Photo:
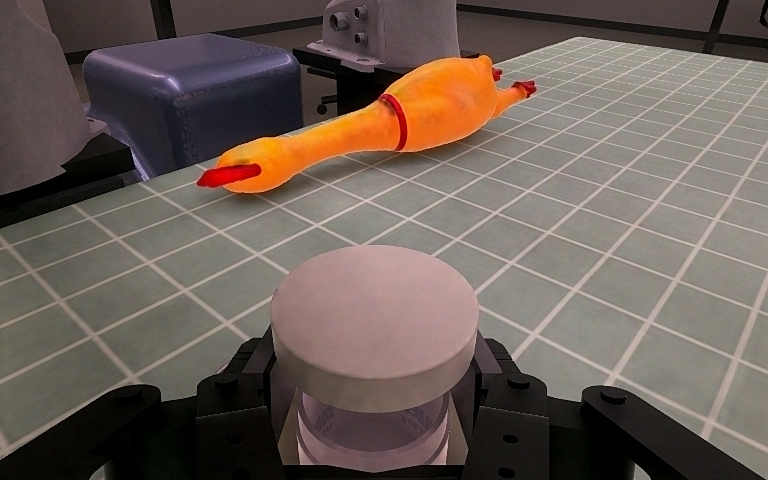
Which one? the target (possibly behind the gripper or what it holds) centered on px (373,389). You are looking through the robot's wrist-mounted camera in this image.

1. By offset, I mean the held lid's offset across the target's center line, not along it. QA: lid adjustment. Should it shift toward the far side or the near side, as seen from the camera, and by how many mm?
Far side, 3 mm
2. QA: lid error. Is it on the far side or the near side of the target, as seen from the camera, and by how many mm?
Near side, 3 mm
